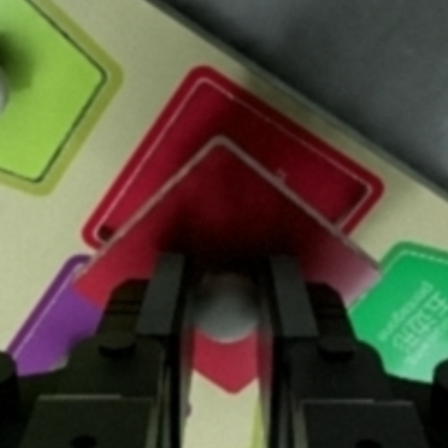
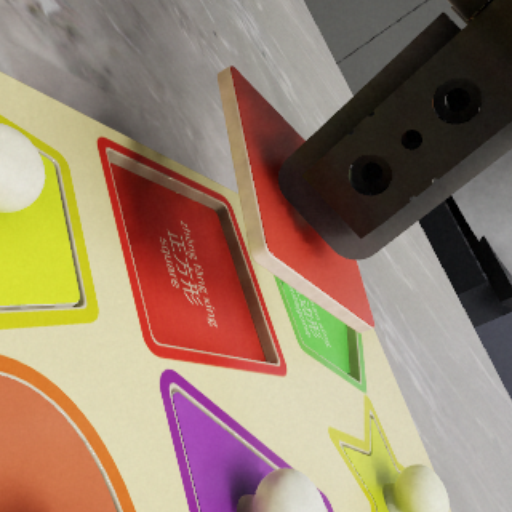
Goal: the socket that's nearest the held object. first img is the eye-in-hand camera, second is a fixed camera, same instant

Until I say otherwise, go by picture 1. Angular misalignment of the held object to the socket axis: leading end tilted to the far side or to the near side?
near side
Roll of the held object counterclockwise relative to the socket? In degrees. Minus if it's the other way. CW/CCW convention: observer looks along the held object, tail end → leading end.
-9
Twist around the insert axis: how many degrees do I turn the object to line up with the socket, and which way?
9°, counterclockwise
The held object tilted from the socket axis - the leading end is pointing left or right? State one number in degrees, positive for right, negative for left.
0
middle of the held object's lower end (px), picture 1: [227, 271]
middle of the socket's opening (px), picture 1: [231, 212]
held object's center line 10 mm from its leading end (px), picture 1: [226, 304]
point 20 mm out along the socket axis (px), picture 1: [230, 259]
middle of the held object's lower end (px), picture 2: [290, 206]
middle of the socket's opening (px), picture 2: [196, 260]
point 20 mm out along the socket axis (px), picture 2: [272, 214]
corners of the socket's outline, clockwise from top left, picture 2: [105, 146], [226, 204], [280, 365], [154, 342]
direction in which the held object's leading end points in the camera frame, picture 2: [-0.78, 0.40, 0.48]
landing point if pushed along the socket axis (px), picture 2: [196, 262]
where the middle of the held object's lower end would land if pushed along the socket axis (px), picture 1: [228, 213]
